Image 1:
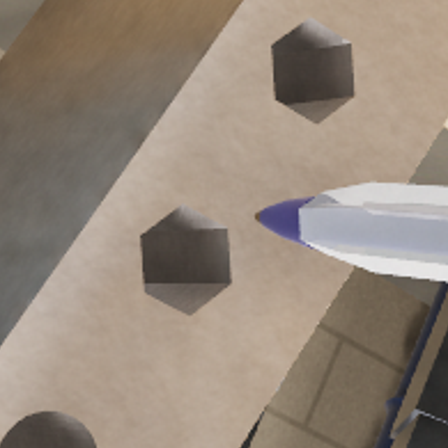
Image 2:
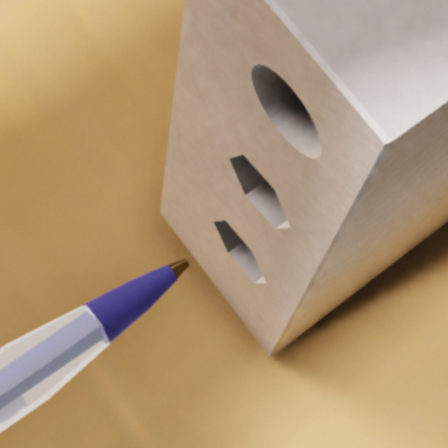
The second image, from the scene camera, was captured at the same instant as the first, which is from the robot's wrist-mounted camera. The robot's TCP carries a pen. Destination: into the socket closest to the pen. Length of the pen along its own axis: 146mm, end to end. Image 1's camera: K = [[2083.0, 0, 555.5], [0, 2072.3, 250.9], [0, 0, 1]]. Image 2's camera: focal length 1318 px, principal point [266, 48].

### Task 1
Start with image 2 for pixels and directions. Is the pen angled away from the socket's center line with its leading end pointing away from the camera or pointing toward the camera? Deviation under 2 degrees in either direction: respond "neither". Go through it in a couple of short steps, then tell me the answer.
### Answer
If it were straight, the pen would be seen about 78° from end-on
It's seen about 74° from end-on
Its rear end leans 78 - 74 = 4° toward the camera, so its leading end points away from the camera
Answer: away
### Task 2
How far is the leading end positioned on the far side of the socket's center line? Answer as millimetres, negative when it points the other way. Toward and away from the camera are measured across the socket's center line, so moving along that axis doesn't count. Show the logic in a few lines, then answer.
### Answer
Image 2: leading end at [188, 261], socket at [259, 192]
Image 1: leading end at [258, 216], socket at [186, 260]
Let g be the gap along the axis, d the offset away from image 2's camera, and s the offset downward in image 2
s ≈ 1.7 mm
In image 2 it looks 11.4 mm out along the axis: 0.96 g + 0.27 d = 11.4
In image 1 it looks -4.2 mm across the axis (down is positive): -0.66 d - 0.75 s = -4.2
Solving: g = 10.6 mm, d = 4.4 mm
Answer: 4.4
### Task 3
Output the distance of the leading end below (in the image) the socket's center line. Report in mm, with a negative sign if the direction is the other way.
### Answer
1.7
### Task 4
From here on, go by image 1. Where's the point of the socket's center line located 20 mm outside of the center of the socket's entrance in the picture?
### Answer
[288, 258]
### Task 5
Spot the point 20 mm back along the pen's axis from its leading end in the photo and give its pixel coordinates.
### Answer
[361, 226]
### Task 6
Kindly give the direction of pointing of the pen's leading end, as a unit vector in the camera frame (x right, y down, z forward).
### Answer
[-0.59, -0.06, 0.81]
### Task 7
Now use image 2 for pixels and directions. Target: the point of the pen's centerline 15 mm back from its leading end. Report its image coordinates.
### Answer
[80, 334]
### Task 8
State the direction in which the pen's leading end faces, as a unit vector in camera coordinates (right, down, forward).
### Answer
[0.78, -0.48, 0.40]
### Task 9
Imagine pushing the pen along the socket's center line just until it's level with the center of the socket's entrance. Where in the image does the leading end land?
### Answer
[259, 210]
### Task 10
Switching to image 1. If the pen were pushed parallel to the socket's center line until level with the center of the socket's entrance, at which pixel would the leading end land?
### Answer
[205, 218]
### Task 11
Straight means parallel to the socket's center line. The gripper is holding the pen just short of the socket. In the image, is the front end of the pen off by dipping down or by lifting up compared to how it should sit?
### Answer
up
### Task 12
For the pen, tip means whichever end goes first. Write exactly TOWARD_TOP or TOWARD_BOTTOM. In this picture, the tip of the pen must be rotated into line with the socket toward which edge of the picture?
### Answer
TOWARD_BOTTOM
